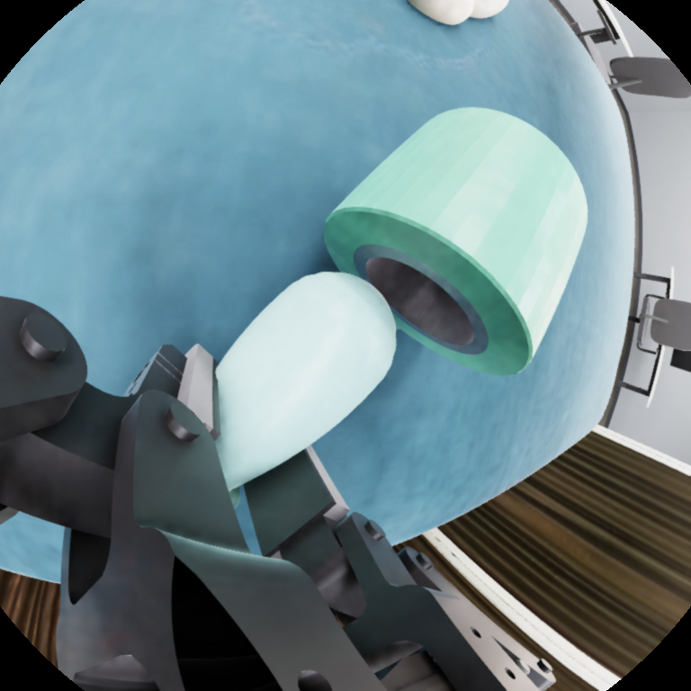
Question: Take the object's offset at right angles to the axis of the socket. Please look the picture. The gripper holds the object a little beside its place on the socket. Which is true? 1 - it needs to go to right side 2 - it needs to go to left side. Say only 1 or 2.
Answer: 1
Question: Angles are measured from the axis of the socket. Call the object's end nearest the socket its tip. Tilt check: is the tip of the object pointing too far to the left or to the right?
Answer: right
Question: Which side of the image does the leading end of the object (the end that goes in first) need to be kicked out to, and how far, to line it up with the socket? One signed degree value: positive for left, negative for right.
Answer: 8°
